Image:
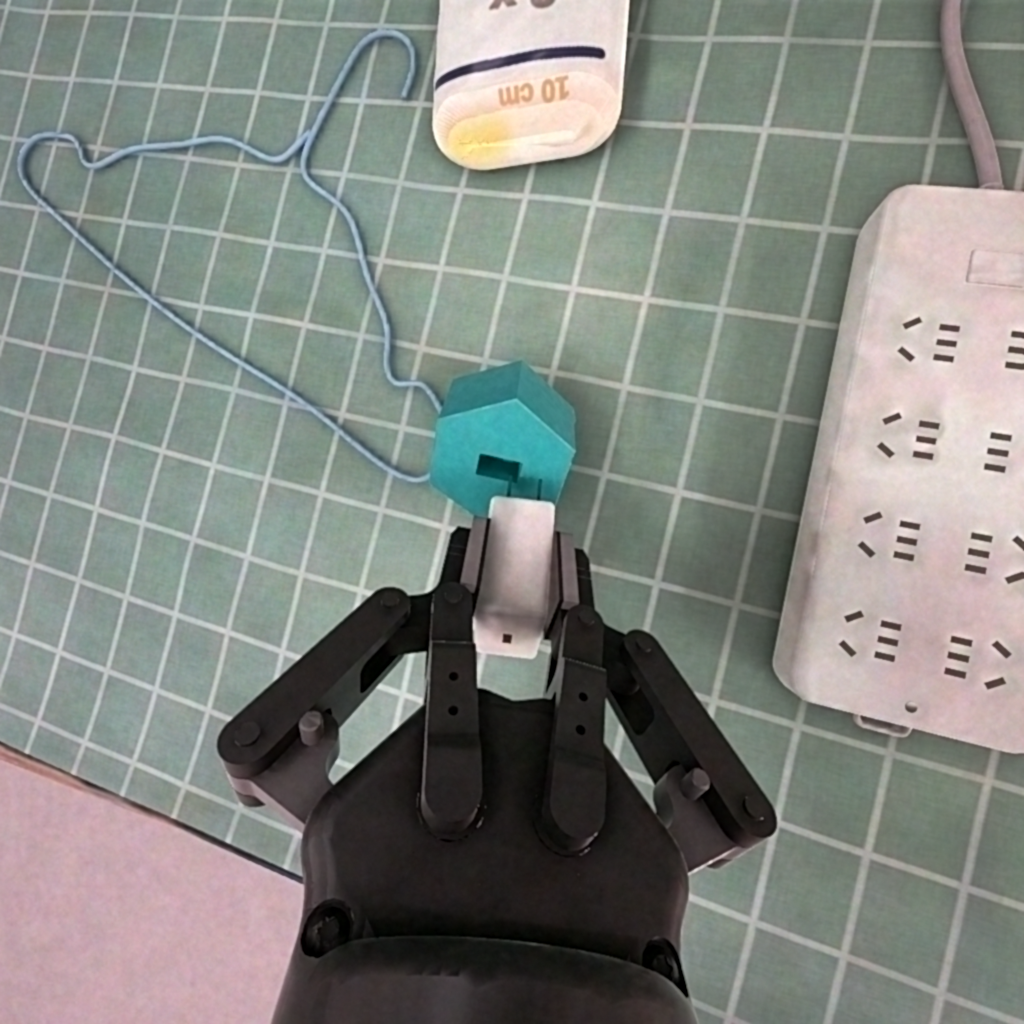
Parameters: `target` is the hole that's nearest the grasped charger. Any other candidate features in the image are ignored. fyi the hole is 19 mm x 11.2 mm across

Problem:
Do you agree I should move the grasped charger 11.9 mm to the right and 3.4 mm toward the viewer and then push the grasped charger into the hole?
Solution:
Not yet. That move goes the wrong way. Tilt the grasped charger's tail end 14.4° toward the viewer, pivoting on its leading end. Twist it 8.2° clockwise, as seen from its tail end. Move the grasped charger 11.9 mm to the left and 3.4 mm toward the viewer. Then slide it straight in.

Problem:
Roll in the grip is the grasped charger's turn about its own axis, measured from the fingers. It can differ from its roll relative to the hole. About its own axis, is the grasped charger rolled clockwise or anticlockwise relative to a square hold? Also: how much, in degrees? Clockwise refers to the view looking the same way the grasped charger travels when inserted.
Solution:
anticlockwise, 7.0°

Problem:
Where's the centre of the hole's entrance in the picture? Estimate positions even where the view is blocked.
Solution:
(499,468)

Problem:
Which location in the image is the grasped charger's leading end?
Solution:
(525,481)

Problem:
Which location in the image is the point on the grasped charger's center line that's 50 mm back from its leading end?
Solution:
(513,584)

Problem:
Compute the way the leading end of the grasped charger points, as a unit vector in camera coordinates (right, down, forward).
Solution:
[0.10, -0.81, 0.58]

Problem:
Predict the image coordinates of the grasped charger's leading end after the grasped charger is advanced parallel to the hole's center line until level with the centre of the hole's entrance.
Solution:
(525,478)

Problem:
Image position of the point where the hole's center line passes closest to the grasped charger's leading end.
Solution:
(498,471)

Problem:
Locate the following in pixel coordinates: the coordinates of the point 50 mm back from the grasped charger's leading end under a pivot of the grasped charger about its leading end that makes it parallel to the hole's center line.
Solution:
(518,564)
